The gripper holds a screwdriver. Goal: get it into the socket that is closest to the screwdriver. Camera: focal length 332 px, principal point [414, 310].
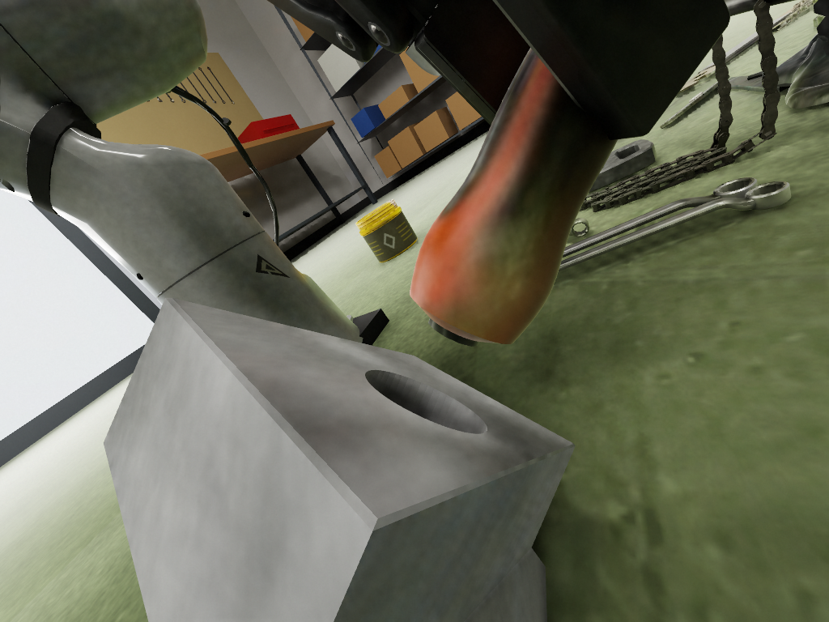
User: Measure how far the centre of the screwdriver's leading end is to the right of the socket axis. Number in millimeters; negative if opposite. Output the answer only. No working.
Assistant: 0
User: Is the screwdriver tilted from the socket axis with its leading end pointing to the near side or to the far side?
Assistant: far side
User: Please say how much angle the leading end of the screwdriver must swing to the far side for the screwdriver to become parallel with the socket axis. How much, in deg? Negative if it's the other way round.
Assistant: -14
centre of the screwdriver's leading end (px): [452, 332]
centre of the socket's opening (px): [425, 398]
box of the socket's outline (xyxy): [365, 369, 487, 433]
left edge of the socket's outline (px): [367, 371]
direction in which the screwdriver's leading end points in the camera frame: [-0.40, 0.89, 0.24]
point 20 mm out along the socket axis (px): [456, 326]
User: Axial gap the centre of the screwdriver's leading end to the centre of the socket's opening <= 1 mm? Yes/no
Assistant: no
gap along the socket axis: 18 mm
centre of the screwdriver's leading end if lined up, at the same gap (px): [454, 332]
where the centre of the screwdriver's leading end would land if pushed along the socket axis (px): [424, 397]
